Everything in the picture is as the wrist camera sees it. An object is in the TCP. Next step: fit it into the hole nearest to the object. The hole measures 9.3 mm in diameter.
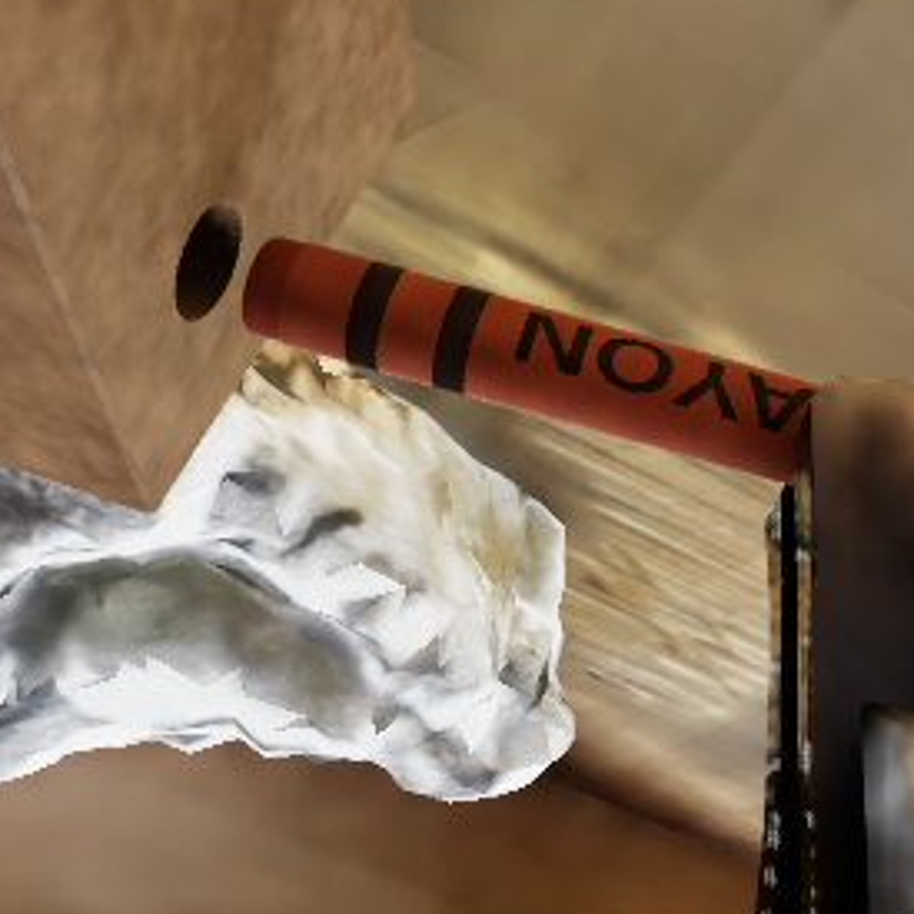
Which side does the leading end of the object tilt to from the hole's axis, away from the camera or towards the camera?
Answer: towards

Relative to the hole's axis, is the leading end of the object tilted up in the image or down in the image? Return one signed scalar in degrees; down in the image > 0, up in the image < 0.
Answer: 3

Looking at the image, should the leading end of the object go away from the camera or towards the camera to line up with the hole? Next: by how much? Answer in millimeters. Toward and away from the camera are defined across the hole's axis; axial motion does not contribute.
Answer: 0 mm

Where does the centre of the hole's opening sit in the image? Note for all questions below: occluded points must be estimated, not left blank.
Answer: (209,261)

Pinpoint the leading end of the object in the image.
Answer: (260,283)

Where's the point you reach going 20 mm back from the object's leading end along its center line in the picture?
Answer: (523,356)

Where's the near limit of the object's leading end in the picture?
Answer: (243,277)

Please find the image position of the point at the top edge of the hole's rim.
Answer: (230,201)

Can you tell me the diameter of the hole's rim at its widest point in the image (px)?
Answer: 127

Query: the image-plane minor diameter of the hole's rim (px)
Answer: 55

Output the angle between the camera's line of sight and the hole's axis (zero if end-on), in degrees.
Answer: 66

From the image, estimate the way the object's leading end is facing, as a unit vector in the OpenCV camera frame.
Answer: [-0.96, -0.27, -0.04]

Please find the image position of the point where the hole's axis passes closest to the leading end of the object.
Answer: (261,279)

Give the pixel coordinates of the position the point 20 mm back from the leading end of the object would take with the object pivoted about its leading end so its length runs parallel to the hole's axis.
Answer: (515,370)

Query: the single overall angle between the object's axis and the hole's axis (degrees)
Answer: 5
